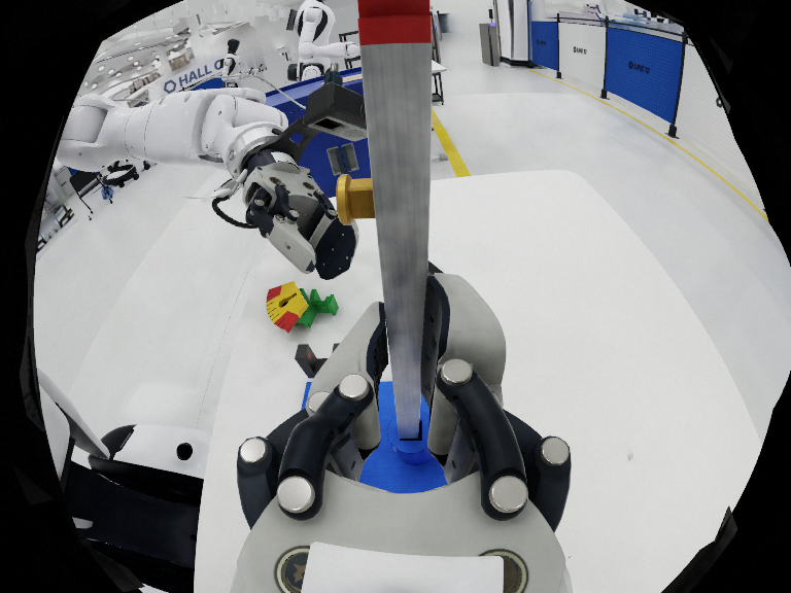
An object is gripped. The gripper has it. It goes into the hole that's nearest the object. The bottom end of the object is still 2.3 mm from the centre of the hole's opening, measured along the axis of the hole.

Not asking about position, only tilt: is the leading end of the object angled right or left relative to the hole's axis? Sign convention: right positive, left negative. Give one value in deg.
-5
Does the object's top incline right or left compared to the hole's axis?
Right
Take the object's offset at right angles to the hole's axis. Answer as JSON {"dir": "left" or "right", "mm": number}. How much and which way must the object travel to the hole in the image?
{"dir": "right", "mm": 1.7}
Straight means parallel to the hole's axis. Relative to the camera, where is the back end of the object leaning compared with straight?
Toward the camera
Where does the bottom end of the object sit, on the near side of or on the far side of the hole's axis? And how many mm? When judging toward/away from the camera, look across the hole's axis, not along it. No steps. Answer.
0.5 mm to the far side
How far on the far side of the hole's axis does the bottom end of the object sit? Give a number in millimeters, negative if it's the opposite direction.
+0.5
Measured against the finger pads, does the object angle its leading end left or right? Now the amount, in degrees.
0 degrees
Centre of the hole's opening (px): (411, 430)
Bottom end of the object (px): (408, 429)
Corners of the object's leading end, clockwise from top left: (398, 421), (417, 420), (418, 438), (398, 438)
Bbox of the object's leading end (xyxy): [398, 420, 418, 438]
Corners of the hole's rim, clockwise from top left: (401, 421), (421, 420), (421, 439), (400, 440)
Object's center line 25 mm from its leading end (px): (408, 418)
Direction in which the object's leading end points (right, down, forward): [0.04, 0.66, 0.75]
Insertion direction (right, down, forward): [0.15, 0.68, 0.72]
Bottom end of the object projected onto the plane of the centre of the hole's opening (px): (408, 430)
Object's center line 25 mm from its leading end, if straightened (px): (404, 417)
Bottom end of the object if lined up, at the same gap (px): (410, 429)
